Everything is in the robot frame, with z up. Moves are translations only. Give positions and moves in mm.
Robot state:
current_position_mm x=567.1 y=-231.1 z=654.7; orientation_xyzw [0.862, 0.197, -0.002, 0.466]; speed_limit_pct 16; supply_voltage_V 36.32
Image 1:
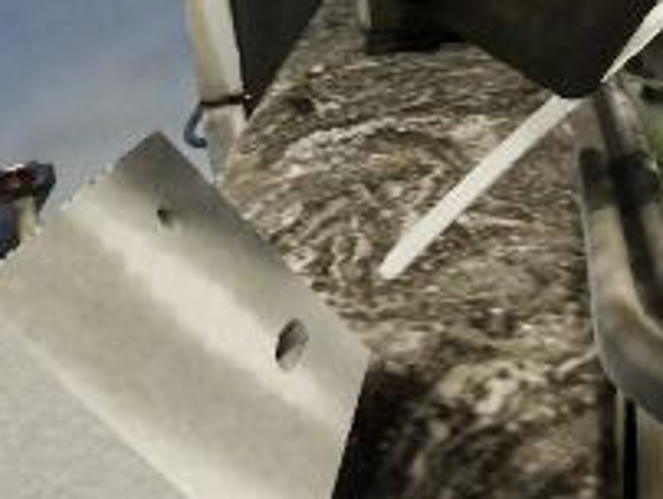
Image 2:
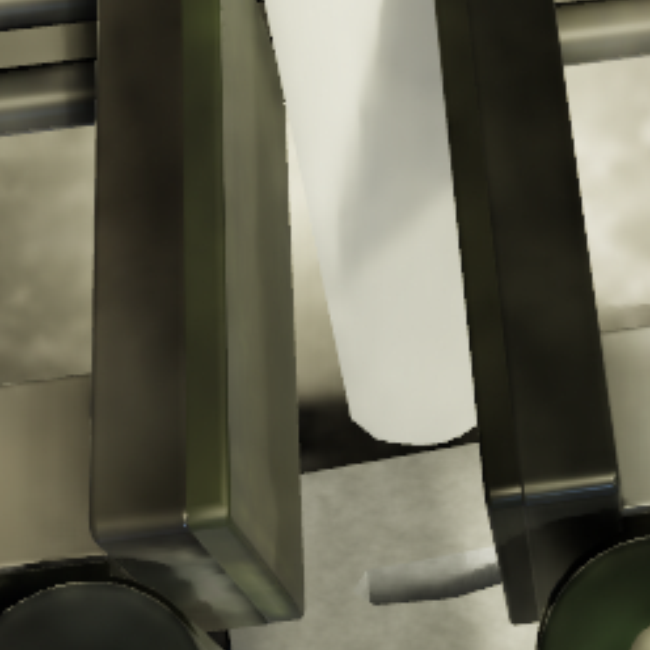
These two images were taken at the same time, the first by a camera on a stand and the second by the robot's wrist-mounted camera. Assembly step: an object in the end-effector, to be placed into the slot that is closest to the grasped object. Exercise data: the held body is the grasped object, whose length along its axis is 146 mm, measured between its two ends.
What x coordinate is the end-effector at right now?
567.1 mm
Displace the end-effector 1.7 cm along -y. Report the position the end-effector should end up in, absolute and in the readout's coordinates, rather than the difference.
x=567.1 y=-248.1 z=654.7
